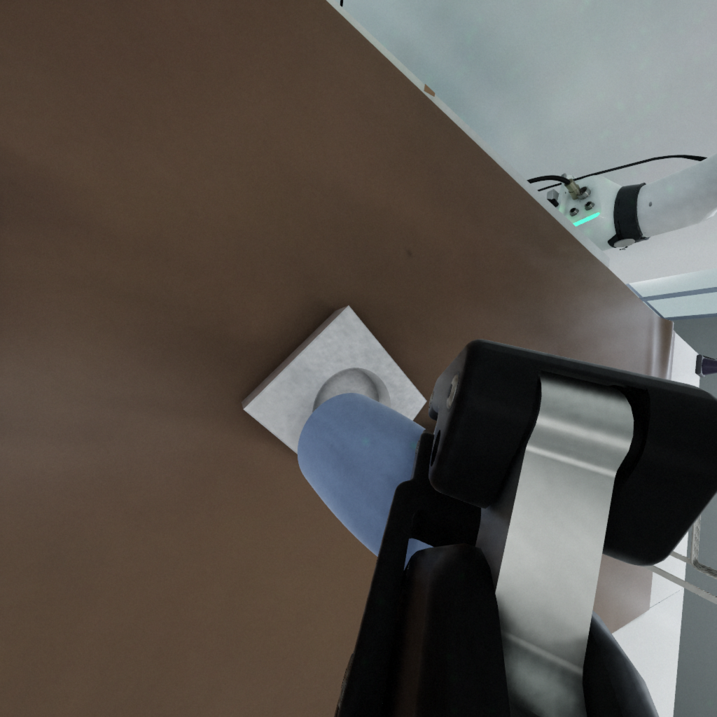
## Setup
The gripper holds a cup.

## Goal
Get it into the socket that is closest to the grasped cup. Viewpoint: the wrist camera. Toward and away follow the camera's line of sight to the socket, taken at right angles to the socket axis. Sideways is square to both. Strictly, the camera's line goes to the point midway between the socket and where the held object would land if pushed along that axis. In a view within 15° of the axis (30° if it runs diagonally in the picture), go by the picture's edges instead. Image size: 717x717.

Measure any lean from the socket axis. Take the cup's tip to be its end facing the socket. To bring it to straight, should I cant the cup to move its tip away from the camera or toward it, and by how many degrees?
Tip away from the camera, 5°

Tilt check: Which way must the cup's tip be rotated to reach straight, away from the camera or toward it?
The tip must be rotated 5° away from the camera.

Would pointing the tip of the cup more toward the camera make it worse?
Yes

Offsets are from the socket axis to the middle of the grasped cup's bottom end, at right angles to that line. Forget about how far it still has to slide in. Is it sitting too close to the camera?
Yes

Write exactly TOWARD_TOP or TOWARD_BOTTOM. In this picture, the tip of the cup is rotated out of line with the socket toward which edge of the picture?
TOWARD_TOP

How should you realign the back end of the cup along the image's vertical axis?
Tilt it up

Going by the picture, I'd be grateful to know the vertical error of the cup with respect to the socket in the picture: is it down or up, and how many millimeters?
Down, 25.3 mm

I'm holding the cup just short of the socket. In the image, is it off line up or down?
down

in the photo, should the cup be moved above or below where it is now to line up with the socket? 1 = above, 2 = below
1
